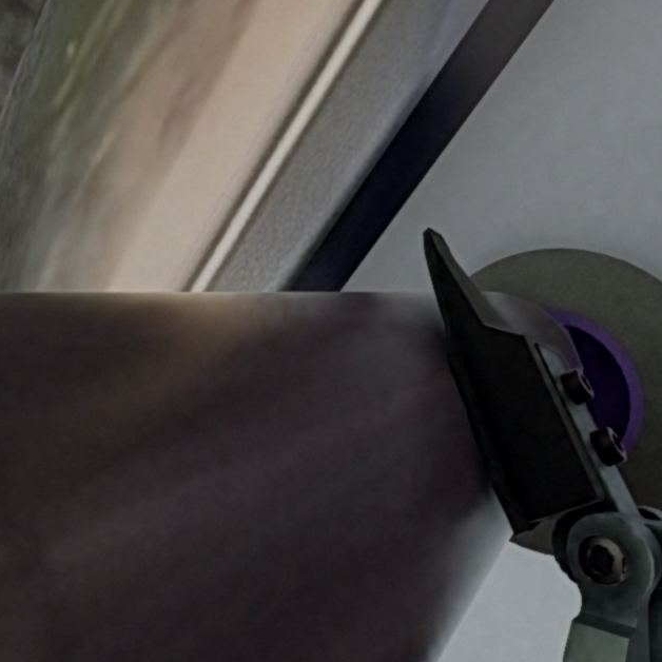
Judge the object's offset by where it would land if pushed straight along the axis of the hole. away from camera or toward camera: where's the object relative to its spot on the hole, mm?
away from camera, 8.1 mm
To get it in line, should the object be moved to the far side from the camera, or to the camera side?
To the camera side, 8.1 mm.
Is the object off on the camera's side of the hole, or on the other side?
the other side
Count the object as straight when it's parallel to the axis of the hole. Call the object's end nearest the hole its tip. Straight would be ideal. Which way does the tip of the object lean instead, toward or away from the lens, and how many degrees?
Away from the lens, 2°
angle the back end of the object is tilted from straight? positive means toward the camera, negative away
+2°
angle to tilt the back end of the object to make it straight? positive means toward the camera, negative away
-2°
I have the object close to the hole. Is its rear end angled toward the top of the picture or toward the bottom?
Bottom
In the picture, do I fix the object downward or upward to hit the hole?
Fix it downward in the picture.
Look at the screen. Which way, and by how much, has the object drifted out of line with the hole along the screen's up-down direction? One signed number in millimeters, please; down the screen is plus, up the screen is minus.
-13.5 mm
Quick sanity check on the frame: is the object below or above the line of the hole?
Above
